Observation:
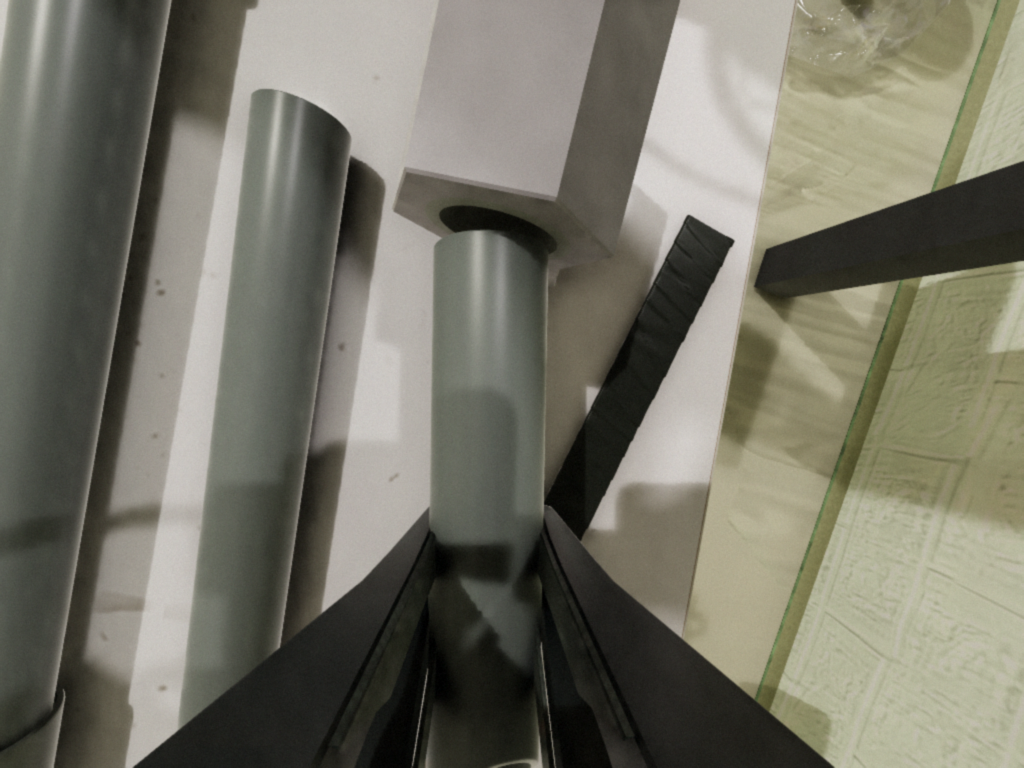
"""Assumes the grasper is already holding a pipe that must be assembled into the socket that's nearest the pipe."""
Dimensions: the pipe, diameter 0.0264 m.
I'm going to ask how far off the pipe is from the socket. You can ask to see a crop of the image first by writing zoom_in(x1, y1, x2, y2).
zoom_in(170, 110, 780, 720)
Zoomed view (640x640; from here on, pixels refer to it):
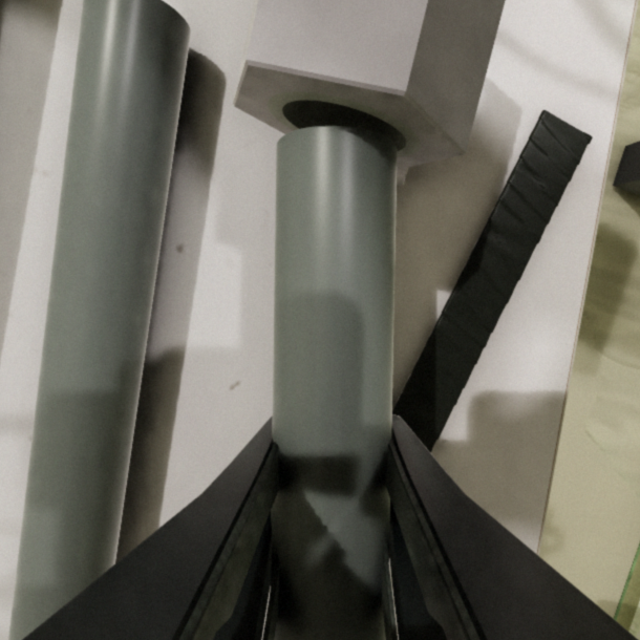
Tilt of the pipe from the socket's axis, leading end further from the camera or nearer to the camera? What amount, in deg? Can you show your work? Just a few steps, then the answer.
If it were straight, the pipe would be seen about 76° from end-on
It's seen about 71° from end-on
Its tail end leans 76 - 71 = 5° nearer to the camera, so its leading end points further from the camera
=> 5° further
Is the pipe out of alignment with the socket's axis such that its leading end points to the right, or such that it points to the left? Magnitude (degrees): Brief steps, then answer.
Leading end at (337, 149)
50 mm back along its center line: (333, 374)
If it were straight, that would be at (287, 364)
The difference has a component of 45.7 px to the right
At about 4.39 px/mm, that's 45.7 / 4.39 = 10.4 mm
Its tail end leans asin(10.4 / 50) = 12° that way, so its leading end points to the left
=> 12° left
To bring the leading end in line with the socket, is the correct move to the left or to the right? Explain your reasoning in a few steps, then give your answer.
Leading end at (337, 149), socket at (345, 130)
Gap along the axis ≈ 4.5 mm
Pushed straight in, it lands at (342, 129)
Its miss has a component of 3.1 px to the left
Scale that way ≈ 4.59 px/mm
Offset = 3.1 / 4.59 = 0.7 mm
=> Right
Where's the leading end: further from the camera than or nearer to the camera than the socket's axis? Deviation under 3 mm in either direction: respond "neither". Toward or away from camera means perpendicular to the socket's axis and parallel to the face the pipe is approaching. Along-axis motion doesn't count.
neither
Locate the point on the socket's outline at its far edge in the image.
(341, 146)
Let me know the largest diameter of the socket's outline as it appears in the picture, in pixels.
129
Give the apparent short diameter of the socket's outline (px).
40
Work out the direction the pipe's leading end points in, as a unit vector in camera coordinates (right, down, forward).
[0.02, -1.00, -0.01]
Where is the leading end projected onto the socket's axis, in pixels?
(340, 150)
